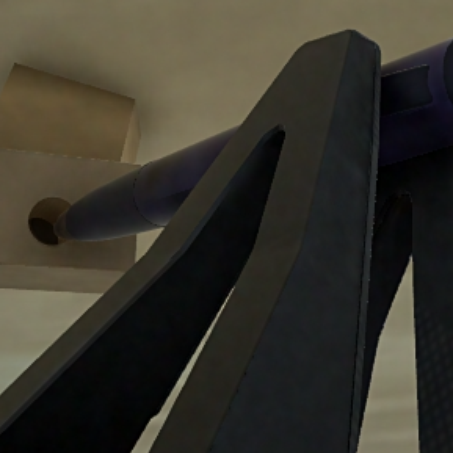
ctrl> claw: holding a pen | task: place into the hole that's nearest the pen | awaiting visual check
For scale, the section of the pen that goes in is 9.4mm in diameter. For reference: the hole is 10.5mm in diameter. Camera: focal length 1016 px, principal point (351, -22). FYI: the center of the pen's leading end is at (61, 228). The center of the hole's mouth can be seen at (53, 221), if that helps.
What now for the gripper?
Swing the pen's rear end 9° left and 5° toward the top of the picture, pivoting on its leading end. Move the pen 2 mm left and 1 mm toward the top of the picture. Then push it straight in.

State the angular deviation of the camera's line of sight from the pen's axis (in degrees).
23°

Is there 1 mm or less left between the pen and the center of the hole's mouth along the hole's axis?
yes

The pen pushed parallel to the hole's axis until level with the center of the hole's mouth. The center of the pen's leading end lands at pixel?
(61, 228)
